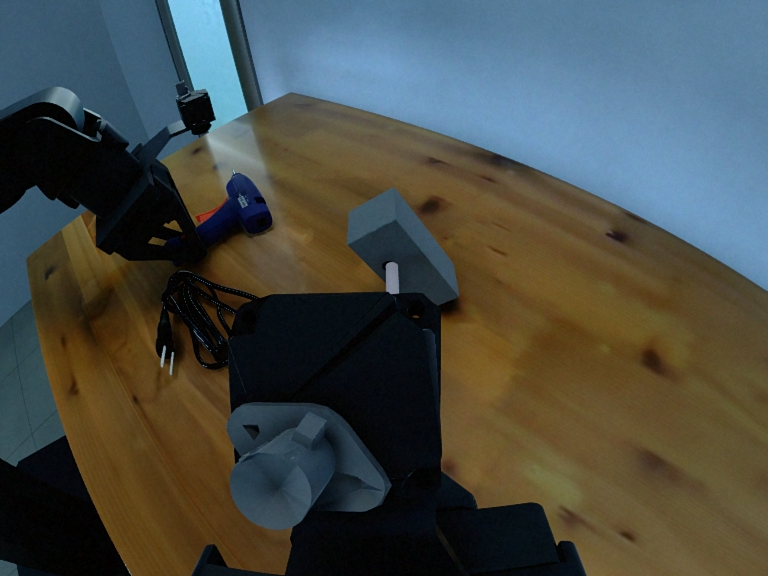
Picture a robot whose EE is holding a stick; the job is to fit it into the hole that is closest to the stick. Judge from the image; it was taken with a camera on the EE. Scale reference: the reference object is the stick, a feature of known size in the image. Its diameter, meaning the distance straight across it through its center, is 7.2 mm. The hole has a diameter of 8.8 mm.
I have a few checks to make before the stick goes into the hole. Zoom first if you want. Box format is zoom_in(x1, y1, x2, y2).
zoom_in(340, 220, 440, 320)
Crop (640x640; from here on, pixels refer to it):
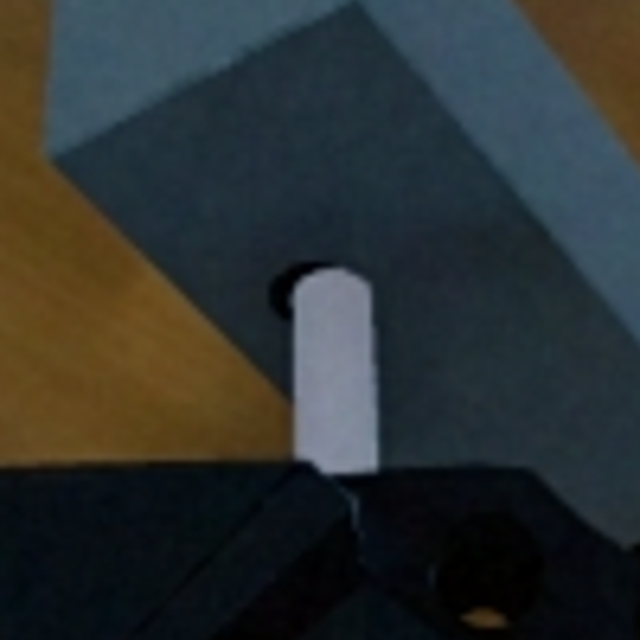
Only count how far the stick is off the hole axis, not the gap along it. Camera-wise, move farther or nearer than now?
Farther
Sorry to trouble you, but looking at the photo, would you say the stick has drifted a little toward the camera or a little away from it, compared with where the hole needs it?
toward
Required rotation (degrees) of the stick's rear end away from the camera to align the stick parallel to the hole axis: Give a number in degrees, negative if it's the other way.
-6.7
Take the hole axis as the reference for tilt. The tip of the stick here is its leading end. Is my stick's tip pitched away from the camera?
No.
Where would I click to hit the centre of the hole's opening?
(313, 295)
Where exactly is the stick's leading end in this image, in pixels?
(331, 291)
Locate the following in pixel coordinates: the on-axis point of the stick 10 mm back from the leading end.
(334, 379)
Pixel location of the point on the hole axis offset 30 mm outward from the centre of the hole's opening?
(321, 537)
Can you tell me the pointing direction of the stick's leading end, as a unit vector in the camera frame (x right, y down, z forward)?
[-0.01, -0.82, 0.57]
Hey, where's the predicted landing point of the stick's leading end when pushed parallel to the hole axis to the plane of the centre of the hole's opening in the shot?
(330, 248)
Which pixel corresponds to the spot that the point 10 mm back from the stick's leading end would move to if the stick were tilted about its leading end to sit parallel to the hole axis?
(334, 370)
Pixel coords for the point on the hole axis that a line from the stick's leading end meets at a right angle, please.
(315, 338)
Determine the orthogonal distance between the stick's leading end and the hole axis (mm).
6.5
